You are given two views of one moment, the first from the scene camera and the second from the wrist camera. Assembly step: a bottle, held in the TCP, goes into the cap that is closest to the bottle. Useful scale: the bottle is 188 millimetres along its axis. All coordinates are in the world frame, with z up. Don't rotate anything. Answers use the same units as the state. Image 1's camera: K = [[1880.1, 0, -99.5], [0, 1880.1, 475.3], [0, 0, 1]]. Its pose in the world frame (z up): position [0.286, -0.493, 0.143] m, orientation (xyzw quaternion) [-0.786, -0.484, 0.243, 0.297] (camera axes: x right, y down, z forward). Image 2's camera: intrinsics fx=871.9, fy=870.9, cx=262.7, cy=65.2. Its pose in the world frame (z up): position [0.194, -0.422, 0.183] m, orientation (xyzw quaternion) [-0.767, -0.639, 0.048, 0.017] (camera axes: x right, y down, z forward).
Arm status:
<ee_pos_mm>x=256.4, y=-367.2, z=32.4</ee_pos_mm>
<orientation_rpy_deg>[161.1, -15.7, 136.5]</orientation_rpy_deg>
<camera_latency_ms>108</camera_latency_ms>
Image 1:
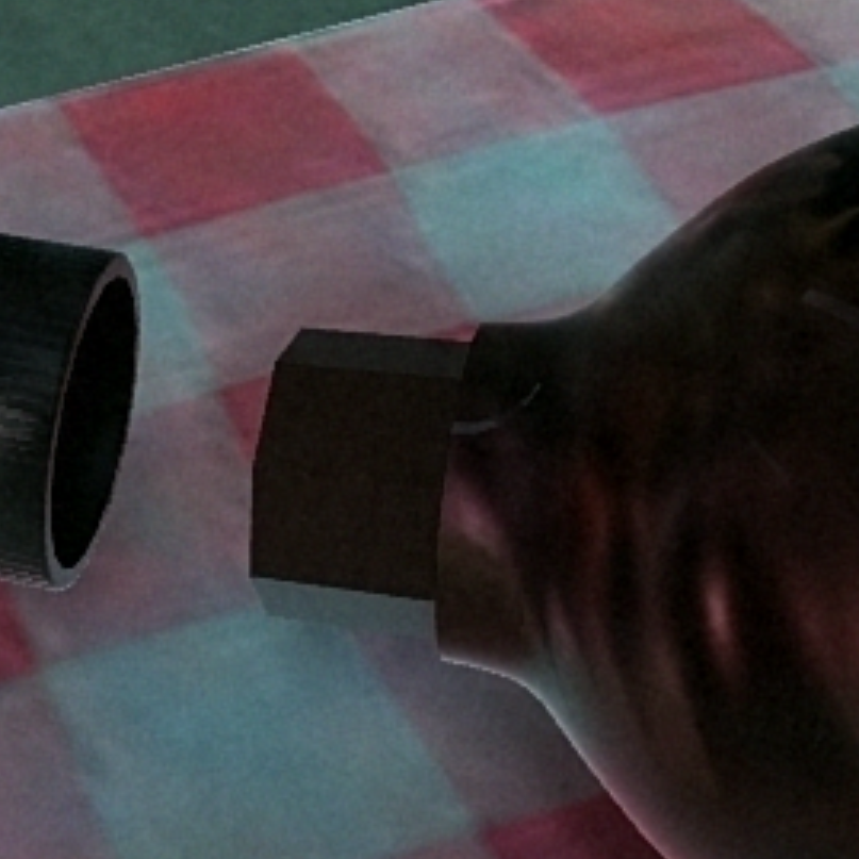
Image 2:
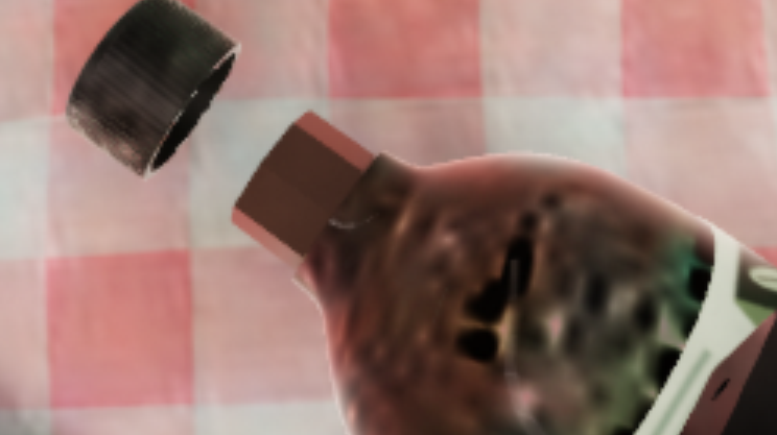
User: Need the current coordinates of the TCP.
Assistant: x=256.4, y=-367.2, z=32.4
